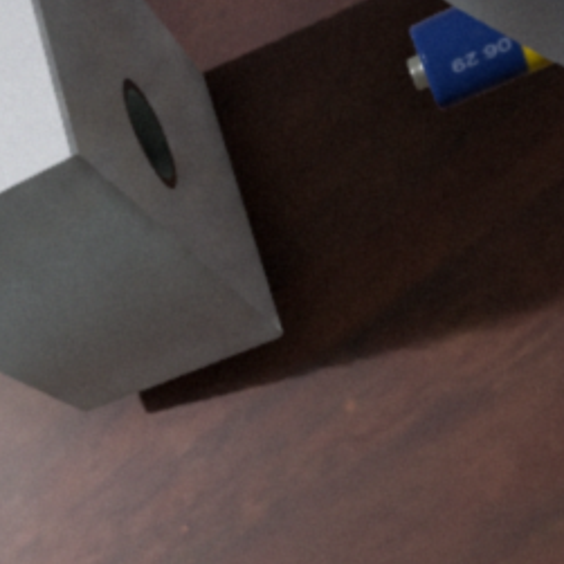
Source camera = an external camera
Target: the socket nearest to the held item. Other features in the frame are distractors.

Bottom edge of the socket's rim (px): [169, 178]
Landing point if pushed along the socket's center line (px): [186, 181]
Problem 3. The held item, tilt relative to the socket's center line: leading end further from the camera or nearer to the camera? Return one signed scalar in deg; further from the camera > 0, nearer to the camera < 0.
-0.9
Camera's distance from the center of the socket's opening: 14.5 cm
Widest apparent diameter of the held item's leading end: 84 px
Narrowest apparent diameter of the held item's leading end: 1 px
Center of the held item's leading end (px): [411, 75]
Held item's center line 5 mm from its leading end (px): [456, 55]
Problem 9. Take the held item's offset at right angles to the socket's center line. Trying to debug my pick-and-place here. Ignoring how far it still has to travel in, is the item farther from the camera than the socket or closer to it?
Farther
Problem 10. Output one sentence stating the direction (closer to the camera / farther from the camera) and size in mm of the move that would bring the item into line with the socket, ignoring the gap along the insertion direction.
Move it 8 mm closer to the camera.
